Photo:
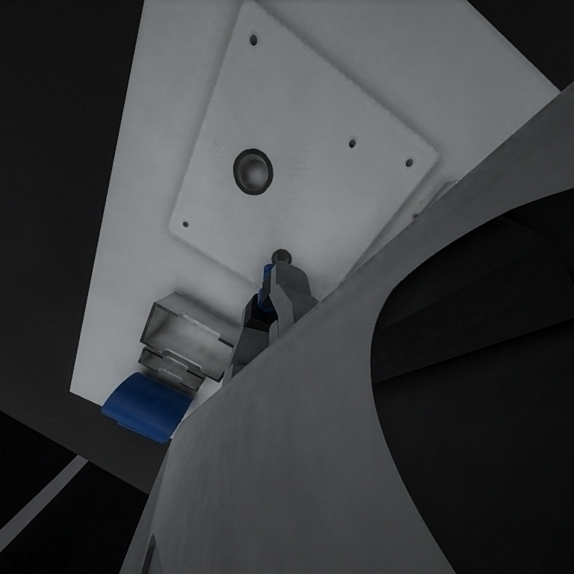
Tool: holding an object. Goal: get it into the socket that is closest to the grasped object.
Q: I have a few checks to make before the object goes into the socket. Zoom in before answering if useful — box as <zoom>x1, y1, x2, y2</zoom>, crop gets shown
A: <zoom>230, 220, 330, 320</zoom>
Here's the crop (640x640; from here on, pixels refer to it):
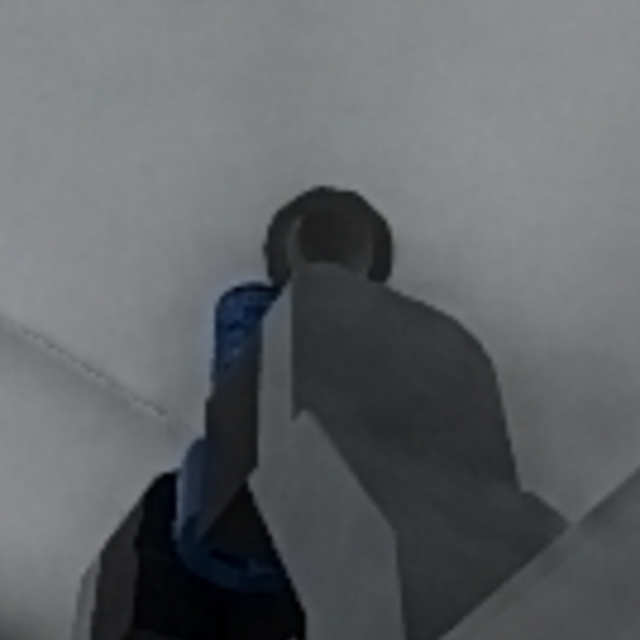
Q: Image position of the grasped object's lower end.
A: (256, 314)
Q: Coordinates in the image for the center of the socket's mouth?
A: (327, 253)
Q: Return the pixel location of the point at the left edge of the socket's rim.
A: (283, 252)
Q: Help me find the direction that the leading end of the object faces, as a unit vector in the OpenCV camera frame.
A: [-0.06, -0.72, 0.69]
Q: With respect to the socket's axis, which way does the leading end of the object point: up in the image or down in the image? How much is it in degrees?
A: Unclear from this view: somewhere between 45° up and 18° down. I'd look again from closer, or from another side.
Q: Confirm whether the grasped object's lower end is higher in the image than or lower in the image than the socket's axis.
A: Lower
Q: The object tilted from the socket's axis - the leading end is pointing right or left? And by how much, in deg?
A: Can't tell exactly from this view: probably between 44° left and 20° right. I'd look again from closer, or from another side.
